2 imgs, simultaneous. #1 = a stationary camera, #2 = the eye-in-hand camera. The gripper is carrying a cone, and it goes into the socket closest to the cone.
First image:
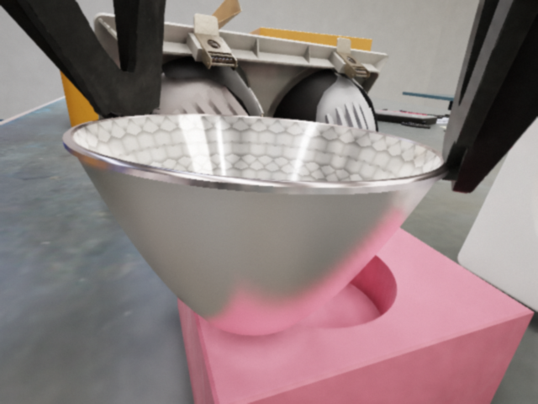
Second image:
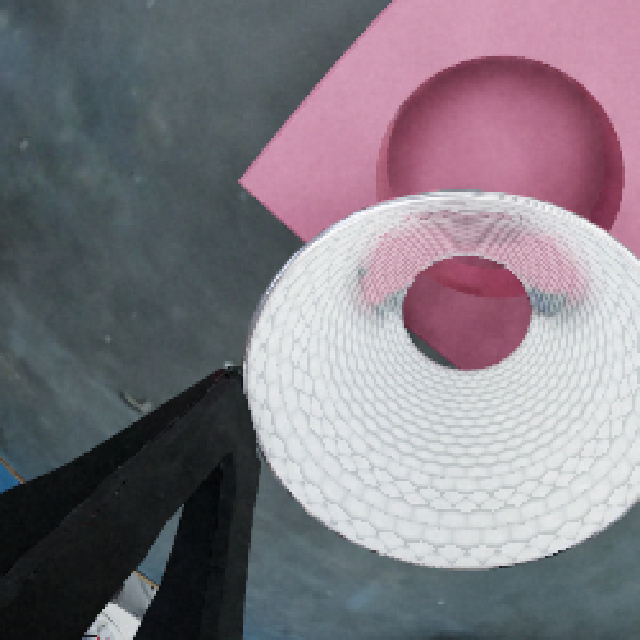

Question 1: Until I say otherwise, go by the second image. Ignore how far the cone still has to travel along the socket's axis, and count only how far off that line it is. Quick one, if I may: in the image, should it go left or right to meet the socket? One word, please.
right

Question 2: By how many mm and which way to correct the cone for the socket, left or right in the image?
10.1 mm right

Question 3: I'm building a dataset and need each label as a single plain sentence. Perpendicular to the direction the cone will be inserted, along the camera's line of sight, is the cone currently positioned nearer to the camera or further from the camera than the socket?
It is positioned further from the camera.

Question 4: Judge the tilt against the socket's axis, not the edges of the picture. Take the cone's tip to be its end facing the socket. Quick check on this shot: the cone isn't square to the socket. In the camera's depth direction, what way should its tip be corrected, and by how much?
Toward the camera, 2°

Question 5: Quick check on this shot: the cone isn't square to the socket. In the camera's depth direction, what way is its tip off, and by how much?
Away from the camera, 2°
